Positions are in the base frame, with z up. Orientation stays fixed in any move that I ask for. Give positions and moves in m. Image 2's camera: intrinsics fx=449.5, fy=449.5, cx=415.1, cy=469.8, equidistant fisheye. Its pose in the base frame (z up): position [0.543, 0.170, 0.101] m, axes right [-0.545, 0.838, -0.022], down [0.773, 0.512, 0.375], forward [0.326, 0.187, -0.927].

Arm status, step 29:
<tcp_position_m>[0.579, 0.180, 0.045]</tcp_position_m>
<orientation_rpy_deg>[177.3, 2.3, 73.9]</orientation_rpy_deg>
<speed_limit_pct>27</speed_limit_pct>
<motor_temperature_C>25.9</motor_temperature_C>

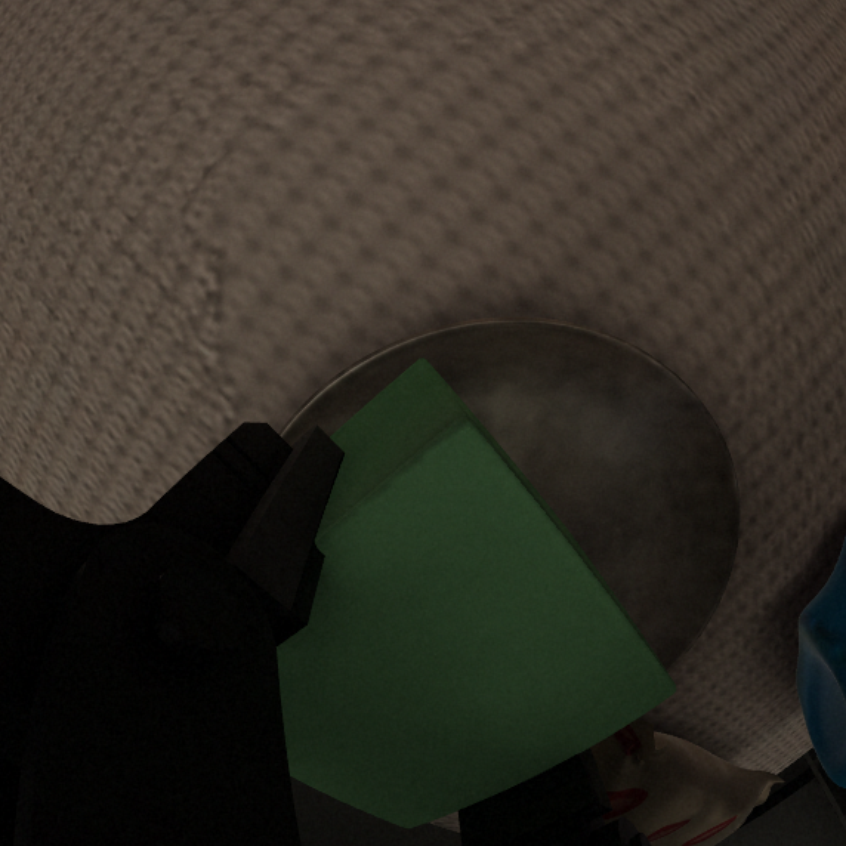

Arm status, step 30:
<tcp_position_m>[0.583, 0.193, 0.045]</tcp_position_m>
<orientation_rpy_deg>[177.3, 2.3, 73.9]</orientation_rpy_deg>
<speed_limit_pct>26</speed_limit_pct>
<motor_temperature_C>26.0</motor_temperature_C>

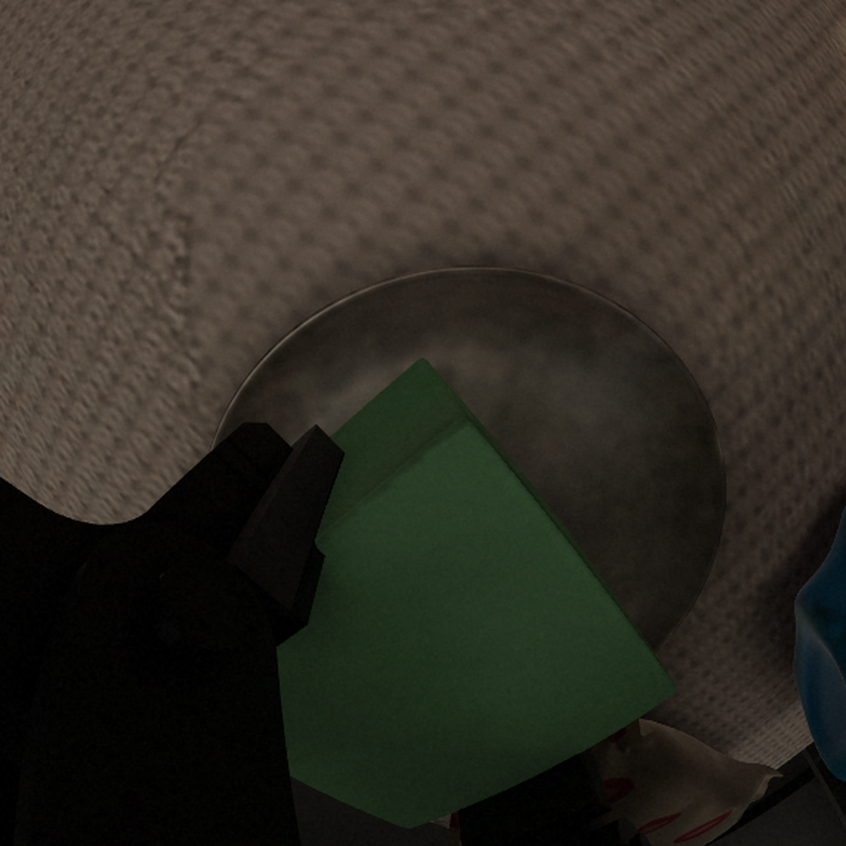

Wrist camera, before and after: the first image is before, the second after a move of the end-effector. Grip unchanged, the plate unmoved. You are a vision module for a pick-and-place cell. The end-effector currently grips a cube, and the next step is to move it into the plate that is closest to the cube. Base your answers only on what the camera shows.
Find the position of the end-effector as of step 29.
[0.579, 0.180, 0.045]

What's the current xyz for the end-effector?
[0.583, 0.193, 0.045]

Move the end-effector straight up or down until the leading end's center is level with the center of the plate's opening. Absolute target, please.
[0.583, 0.193, 0.038]
